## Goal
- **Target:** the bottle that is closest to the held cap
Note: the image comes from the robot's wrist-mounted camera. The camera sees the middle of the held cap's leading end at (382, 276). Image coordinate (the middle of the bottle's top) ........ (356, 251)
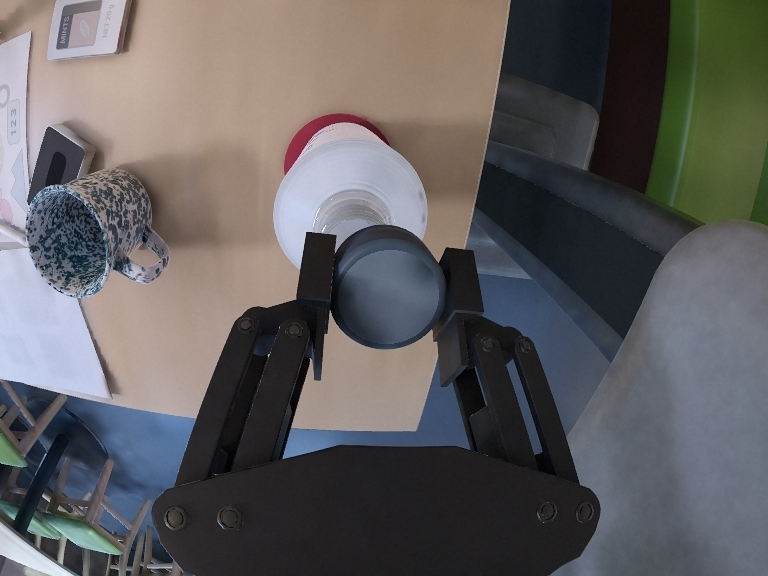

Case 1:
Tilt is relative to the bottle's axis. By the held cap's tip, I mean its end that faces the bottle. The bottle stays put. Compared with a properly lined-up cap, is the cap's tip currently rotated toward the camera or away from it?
The tip is rotated 7° away from the camera.

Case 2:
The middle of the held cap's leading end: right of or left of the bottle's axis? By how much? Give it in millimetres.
6 mm right

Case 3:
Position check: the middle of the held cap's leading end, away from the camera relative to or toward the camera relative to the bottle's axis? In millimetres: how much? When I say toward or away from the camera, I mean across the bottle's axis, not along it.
2 mm away

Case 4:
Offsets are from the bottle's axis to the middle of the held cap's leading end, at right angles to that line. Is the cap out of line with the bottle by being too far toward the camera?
No
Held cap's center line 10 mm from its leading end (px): (385, 288)
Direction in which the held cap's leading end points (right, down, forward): [-0.10, -0.36, 0.93]
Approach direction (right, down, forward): [-0.12, -0.47, 0.87]
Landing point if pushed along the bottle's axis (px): (376, 253)
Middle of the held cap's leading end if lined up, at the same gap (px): (359, 274)
